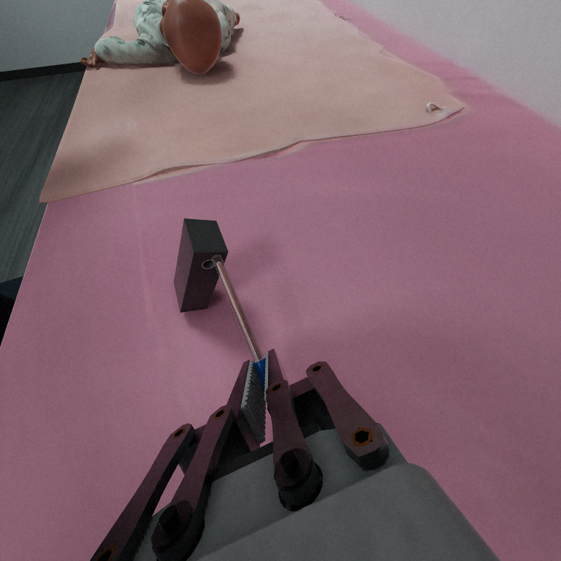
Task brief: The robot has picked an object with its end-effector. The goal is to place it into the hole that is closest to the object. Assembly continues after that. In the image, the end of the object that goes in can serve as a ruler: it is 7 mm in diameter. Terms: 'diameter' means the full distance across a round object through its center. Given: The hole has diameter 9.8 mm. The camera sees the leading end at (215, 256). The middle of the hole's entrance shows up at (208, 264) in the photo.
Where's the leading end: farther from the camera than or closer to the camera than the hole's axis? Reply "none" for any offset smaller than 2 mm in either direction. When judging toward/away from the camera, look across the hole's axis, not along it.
closer
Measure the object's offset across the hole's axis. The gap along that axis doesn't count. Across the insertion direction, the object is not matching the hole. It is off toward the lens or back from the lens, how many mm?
Toward the lens, 10.0 mm.
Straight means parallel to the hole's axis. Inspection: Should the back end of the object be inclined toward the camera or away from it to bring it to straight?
The back end should be inclined 17.2° toward the camera.
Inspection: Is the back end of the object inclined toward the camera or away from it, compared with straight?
The back end is inclined 17.2° away from the camera.
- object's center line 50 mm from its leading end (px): (241, 316)
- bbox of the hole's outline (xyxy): [202, 260, 215, 268]
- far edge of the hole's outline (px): (210, 267)
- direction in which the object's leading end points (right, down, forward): [-0.42, -0.89, 0.18]
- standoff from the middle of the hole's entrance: 2.3 mm
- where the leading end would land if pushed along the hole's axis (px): (215, 254)
